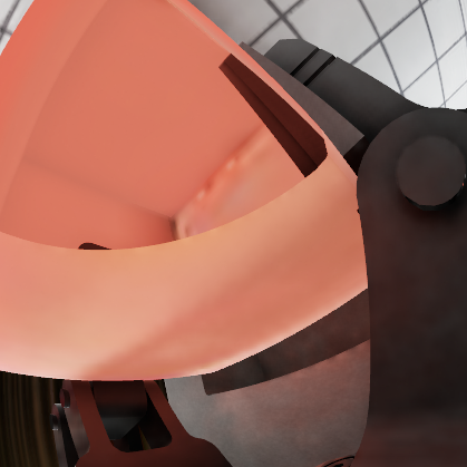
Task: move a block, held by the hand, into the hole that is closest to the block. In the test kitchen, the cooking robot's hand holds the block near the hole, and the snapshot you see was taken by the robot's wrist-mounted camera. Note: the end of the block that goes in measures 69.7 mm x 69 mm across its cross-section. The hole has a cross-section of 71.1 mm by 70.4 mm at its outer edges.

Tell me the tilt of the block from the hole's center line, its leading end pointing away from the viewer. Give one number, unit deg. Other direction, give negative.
2

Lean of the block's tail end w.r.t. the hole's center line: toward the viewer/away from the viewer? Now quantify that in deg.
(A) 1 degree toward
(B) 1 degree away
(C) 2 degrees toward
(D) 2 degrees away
C

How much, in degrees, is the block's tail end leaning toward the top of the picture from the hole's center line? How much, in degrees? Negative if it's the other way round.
-1

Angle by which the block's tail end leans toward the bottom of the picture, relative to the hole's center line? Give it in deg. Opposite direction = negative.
1

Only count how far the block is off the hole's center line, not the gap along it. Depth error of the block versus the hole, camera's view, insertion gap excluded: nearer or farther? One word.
farther

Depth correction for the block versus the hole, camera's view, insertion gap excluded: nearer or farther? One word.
nearer

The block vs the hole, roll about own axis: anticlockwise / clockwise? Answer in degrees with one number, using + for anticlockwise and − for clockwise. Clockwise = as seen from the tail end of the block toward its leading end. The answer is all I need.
4

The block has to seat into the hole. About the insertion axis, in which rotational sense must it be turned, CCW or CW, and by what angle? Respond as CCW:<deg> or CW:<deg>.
CW:4
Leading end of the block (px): (252, 233)
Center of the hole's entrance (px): (254, 265)
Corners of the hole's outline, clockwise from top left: (174, 234), (297, 125), (417, 312), (206, 395)
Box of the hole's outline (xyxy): [174, 125, 417, 395]
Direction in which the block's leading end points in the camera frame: [0.66, 0.37, 0.65]
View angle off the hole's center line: 40 degrees
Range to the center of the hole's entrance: 8.6 cm
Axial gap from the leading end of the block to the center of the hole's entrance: 2 mm
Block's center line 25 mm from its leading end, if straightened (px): (191, 209)
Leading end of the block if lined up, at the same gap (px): (250, 264)
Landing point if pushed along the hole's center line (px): (256, 235)
